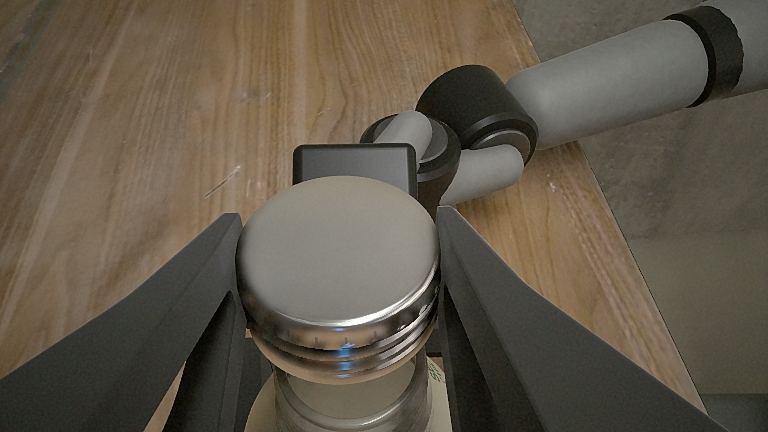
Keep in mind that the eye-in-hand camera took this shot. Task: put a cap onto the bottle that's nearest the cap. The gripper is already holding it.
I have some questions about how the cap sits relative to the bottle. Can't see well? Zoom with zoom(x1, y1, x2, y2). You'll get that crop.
zoom(180, 82, 530, 432)
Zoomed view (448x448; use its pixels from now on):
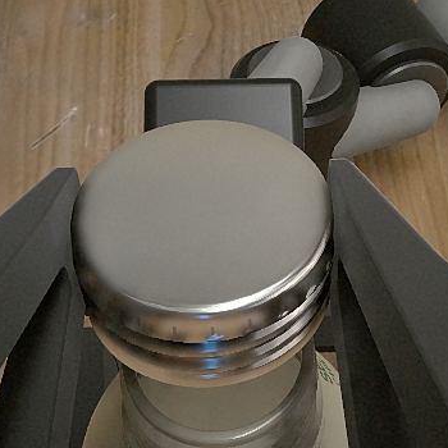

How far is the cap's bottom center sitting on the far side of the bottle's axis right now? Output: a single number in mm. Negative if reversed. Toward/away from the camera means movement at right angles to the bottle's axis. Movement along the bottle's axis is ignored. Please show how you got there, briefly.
Bottom at x=209, y=275, bottle at x=218, y=346
Gap along the axis ≈ 16.2 mm
Pushed straight on, it lands at x=213, y=326
Its miss has a component of 19.7 px away from the camera
Scale that way ≈ 5.19 px/mm
Offset = 19.7 / 5.19 = 3.8 mm
Answer: 3.8

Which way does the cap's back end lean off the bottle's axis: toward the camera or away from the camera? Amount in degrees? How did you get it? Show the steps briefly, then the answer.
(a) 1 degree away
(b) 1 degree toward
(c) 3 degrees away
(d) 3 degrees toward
Bottom at x=209, y=275
10 mm back along its center line: x=205, y=234
If it were straight, that would be at x=205, y=237
The difference has a component of 3.0 px away from the camera
At about 5.45 px/mm, that's 3.0 / 5.45 = 0.6 mm
Its back end leans asin(0.6 / 10) = 3° that way, so its bottom points toward the camera
Answer: c
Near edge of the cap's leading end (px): x=218, y=386
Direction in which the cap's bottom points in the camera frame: [0.00, 0.70, 0.71]
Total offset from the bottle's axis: 3.8 mm
